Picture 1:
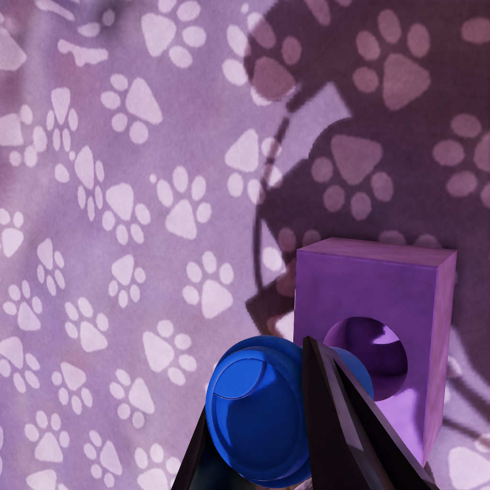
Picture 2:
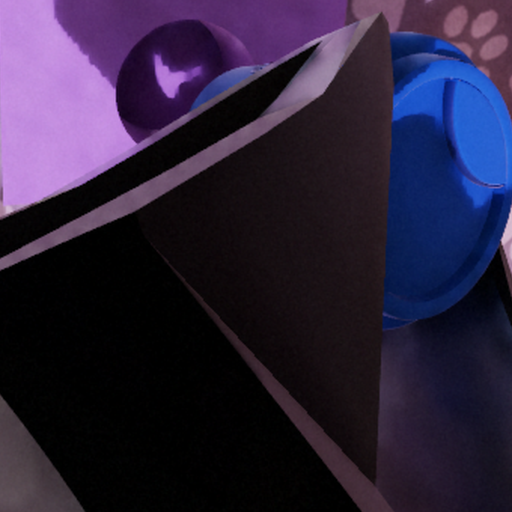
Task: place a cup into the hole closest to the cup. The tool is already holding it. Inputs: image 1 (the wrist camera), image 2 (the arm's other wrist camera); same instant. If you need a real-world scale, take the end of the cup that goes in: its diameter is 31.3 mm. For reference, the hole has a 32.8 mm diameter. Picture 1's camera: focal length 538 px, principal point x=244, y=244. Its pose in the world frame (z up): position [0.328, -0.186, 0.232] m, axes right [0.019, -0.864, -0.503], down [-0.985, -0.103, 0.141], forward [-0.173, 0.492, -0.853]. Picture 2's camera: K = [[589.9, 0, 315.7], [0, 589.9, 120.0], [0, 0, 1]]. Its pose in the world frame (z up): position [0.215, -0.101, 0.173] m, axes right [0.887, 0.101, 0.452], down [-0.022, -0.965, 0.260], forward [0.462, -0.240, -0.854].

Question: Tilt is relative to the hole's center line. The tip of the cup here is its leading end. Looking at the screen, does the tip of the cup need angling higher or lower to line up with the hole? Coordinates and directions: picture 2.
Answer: Higher
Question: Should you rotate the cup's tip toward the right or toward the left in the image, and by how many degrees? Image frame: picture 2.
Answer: Toward the right, 12°
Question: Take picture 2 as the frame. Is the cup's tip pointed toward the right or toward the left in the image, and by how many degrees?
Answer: Toward the left, 12°
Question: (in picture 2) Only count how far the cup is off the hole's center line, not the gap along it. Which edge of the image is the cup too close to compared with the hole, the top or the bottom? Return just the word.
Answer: bottom
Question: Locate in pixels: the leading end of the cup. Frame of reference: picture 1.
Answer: x=335, y=389
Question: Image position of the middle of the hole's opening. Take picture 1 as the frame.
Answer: x=362, y=359
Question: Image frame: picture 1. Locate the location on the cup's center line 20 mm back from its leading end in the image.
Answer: x=303, y=399
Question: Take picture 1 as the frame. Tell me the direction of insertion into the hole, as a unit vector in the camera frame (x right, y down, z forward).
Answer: [0.50, -0.14, 0.85]
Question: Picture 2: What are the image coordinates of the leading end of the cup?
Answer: x=246, y=140
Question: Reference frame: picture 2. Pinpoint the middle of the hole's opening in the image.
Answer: x=191, y=92
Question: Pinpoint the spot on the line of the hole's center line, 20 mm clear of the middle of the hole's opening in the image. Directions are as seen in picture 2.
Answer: x=218, y=115
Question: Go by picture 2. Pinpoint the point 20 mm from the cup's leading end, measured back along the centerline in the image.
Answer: x=316, y=158
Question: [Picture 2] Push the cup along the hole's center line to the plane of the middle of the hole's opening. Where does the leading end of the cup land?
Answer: x=196, y=99
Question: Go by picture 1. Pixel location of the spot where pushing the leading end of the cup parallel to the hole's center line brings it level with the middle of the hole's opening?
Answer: x=367, y=356
